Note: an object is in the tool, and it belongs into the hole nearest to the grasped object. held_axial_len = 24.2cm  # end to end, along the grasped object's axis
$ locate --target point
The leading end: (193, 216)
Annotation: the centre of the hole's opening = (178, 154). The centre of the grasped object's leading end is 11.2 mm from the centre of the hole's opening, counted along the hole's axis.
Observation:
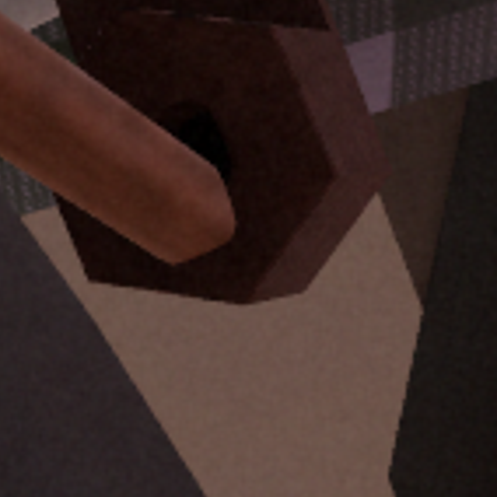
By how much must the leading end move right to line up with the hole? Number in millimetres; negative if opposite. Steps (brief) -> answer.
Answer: Leading end at (193, 216), hole at (178, 154)
Gap along the axis ≈ 11.2 mm
Pushed straight in, it lands at (231, 212)
Its miss has a component of 52.4 px right
Scale that way ≈ 14.08 px/mm
Offset = 52.4 / 14.08 = 3.7 mm
Answer: -3.7

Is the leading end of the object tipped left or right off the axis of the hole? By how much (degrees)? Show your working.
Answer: Leading end at (193, 216)
30 mm back along its center line: (15, 95)
If it were straight, that would be at (69, 230)
The difference has a component of 58.5 px left
At about 16.29 px/mm, that's 58.5 / 16.29 = 3.6 mm
Its back end leans asin(3.6 / 30) = 7° that way, so its leading end points right
Answer: Right, 7°

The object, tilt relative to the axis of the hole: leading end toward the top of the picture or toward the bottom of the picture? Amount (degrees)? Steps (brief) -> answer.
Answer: Leading end at (193, 216)
30 mm back along its center line: (15, 95)
If it were straight, that would be at (69, 230)
The difference has a component of 134.2 px toward the top of the picture
At about 17.09 px/mm, that's 134.2 / 17.09 = 7.9 mm
Its back end leans asin(7.9 / 30) = 15° that way, so its leading end points toward the bottom of the picture
Answer: Down, 15°

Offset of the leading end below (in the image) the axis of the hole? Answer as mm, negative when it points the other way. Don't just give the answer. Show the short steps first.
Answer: Leading end at (193, 216), hole at (178, 154)
Gap along the axis ≈ 11.2 mm
Pushed straight in, it lands at (231, 212)
Its miss has a component of 57.5 px toward the bottom of the picture
Scale that way ≈ 14.53 px/mm
Offset = 57.5 / 14.53 = 4.0 mm
Answer: 4.0

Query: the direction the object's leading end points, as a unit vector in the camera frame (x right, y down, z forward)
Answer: [0.47, 0.38, 0.80]

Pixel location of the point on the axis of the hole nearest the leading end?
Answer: (137, 156)
